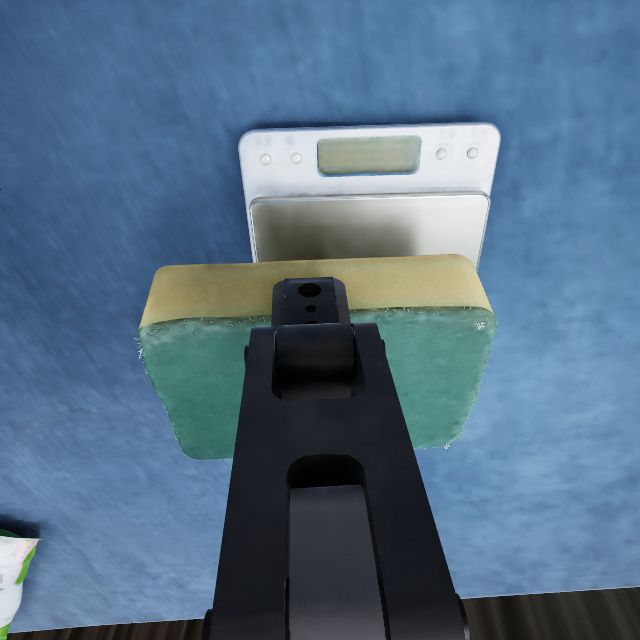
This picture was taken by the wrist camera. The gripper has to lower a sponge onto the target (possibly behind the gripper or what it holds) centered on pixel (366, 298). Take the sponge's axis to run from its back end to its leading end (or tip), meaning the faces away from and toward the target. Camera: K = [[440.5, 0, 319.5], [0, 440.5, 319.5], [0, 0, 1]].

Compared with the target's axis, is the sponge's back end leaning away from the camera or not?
Yes
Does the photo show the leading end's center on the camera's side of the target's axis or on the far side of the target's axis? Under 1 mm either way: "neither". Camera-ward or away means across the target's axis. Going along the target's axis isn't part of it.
Camera's side
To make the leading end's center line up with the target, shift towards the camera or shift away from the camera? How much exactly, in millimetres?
Away, 9.3 mm
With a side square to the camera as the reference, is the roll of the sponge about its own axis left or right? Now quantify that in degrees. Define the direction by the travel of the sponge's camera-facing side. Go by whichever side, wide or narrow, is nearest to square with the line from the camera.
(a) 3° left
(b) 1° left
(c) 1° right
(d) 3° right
d
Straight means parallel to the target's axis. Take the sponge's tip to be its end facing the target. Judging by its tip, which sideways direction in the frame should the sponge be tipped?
Right
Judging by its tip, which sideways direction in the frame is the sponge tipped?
Left
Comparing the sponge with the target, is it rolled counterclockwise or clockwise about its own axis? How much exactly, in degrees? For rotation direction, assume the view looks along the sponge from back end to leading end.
Clockwise, 1°
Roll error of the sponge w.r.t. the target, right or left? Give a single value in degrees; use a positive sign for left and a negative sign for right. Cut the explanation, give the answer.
-1
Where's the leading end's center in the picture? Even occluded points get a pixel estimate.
[318, 336]
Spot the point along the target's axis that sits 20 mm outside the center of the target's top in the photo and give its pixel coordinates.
[369, 323]
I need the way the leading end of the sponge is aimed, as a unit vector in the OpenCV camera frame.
[-0.05, -0.64, 0.77]
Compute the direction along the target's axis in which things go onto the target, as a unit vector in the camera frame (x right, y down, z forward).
[0.01, -0.57, 0.82]
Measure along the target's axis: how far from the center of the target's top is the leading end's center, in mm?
39.7 mm
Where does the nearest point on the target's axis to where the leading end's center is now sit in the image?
[373, 352]
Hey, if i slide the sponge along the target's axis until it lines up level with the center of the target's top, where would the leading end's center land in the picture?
[319, 284]
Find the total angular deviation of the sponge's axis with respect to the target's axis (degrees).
7°
